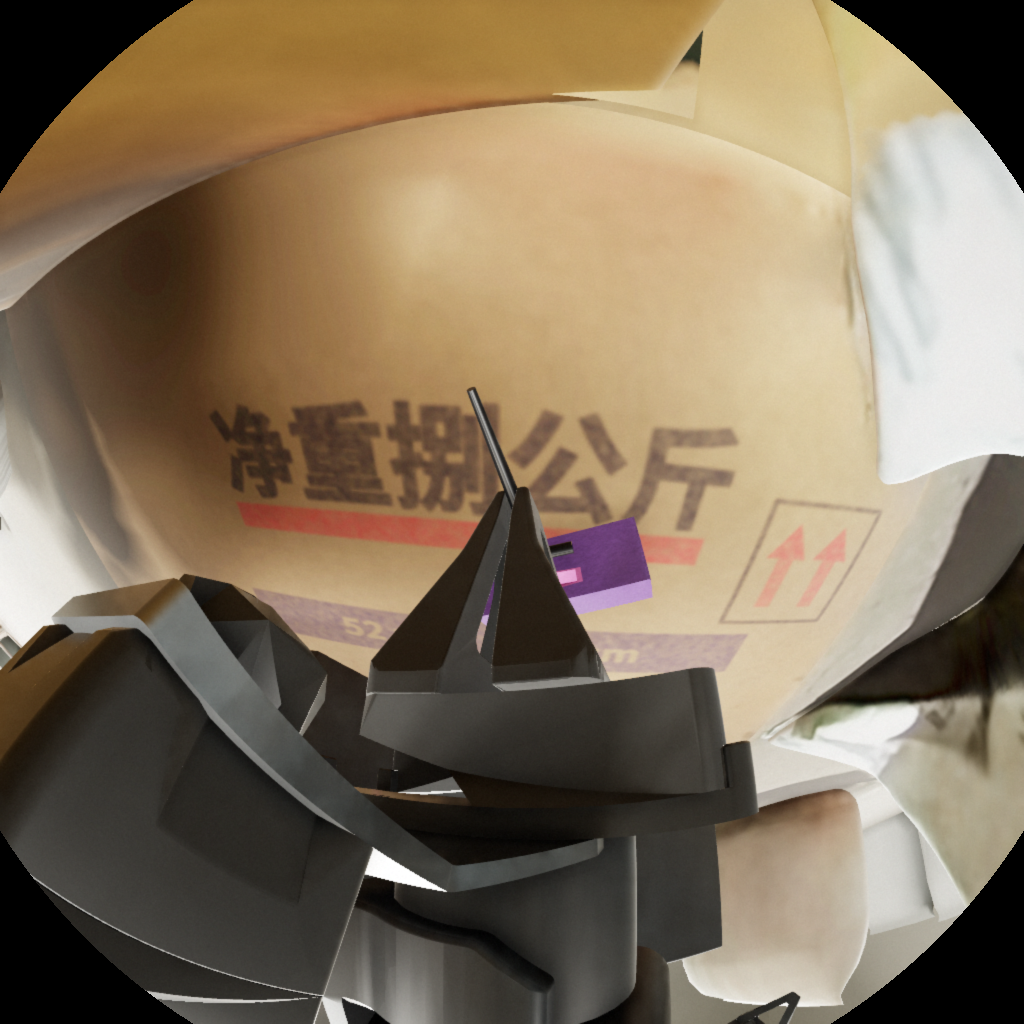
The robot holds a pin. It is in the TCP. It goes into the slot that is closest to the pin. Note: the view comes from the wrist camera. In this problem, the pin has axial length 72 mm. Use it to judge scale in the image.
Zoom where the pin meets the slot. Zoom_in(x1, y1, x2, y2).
zoom_in(350, 380, 650, 680)
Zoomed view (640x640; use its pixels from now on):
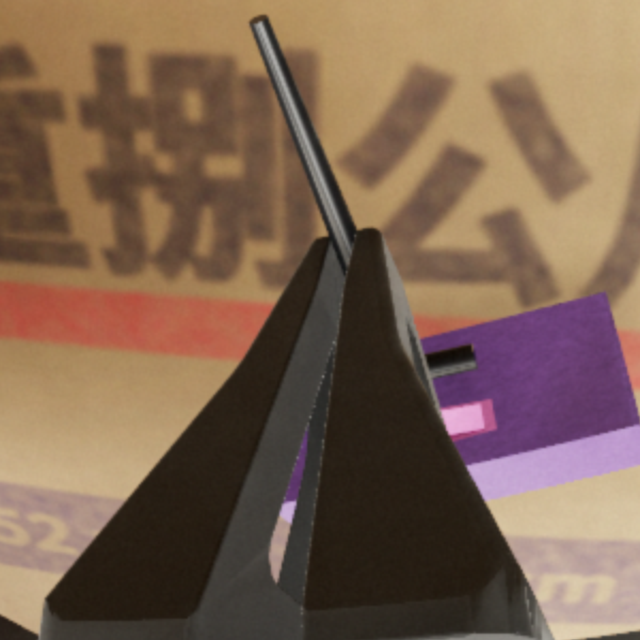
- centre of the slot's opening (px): (413,432)
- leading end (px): (401,381)
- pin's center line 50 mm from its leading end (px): (311,153)
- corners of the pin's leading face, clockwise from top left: (328,388), (476,357), (478,374), (327,406)
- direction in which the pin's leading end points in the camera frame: [0.30, 0.74, 0.61]
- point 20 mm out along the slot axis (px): (384,390)
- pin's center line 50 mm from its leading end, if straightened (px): (298,219)

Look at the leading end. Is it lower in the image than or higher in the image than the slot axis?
lower

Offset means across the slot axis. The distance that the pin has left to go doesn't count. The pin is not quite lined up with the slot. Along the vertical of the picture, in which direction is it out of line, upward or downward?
Downward

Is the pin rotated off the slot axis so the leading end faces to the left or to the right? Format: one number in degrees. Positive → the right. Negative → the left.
-1

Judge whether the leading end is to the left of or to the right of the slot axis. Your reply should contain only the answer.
right

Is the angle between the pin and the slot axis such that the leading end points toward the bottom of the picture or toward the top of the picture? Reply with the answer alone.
down

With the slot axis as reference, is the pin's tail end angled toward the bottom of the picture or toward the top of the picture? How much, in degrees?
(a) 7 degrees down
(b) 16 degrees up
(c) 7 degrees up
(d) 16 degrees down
b
